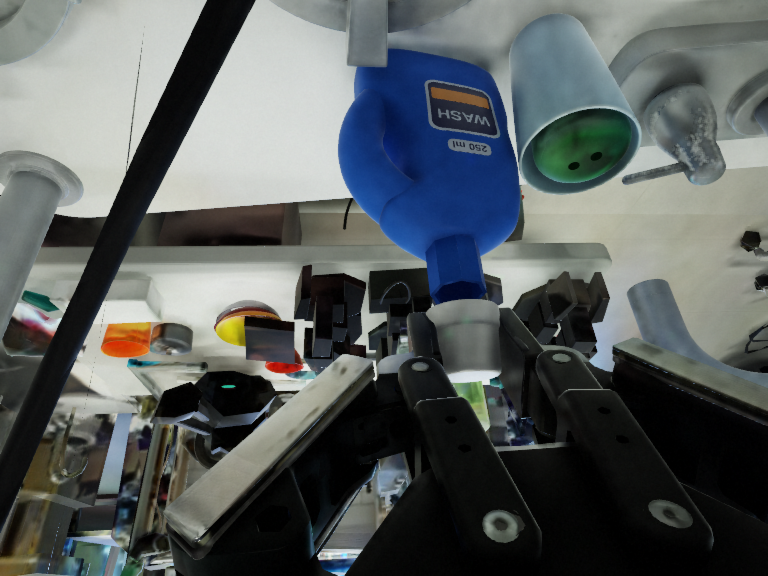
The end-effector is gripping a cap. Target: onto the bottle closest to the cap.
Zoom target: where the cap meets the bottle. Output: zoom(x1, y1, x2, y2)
zoom(380, 240, 560, 420)
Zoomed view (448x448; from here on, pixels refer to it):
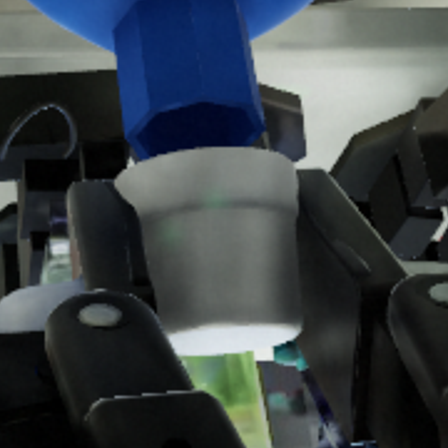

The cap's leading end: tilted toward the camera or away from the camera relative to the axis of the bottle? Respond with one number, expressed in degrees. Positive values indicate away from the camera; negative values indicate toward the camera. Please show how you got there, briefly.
Leading end at (203, 177)
20 mm back along its center line: (219, 319)
If it were straight, that would be at (223, 311)
The difference has a component of 8.9 px away from the camera
At about 2.76 px/mm, that's 8.9 / 2.76 = 3.2 mm
Its rear end leans asin(3.2 / 20) = 9° that way, so its leading end points toward the camera
=> -9
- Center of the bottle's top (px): (195, 133)
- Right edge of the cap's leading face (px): (295, 167)
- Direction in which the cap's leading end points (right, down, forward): [-0.05, -0.93, 0.37]

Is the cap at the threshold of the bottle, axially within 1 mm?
No
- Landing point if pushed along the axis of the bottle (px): (196, 132)
